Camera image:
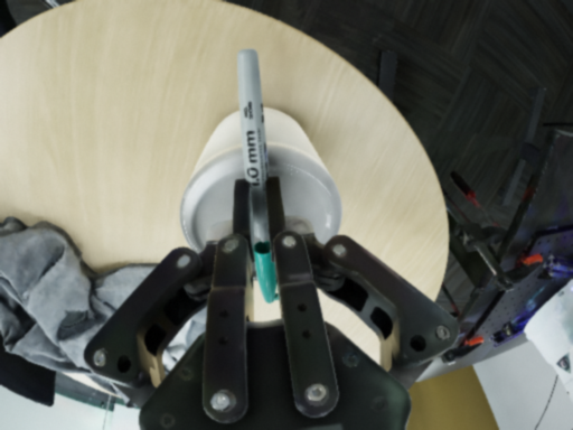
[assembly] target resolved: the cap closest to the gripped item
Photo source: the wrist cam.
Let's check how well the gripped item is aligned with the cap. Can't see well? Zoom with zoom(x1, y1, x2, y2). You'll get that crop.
zoom(200, 160, 320, 280)
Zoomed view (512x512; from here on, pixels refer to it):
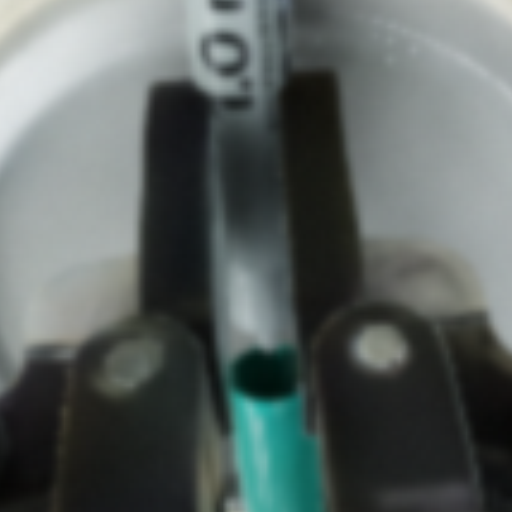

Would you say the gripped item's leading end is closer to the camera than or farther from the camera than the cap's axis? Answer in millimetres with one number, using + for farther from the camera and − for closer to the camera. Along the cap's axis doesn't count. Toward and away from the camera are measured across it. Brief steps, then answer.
Leading end at (270, 349), cap at (270, 372)
Gap along the axis ≈ 5.8 mm
Pushed straight in, it lands at (273, 380)
Its miss has a component of 8.8 px closer to the camera
Scale that way ≈ 4.9 px/mm
Offset = 8.8 / 4.9 = 1.8 mm
Answer: -1.8

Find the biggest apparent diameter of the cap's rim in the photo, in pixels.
79 px

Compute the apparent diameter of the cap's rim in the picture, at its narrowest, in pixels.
52 px

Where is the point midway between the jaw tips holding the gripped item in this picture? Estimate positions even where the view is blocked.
(250, 137)

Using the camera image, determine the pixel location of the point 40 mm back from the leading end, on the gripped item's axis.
(243, 83)

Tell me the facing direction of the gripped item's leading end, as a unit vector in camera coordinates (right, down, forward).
[0.03, 0.81, 0.58]

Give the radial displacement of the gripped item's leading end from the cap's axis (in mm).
1.8 mm
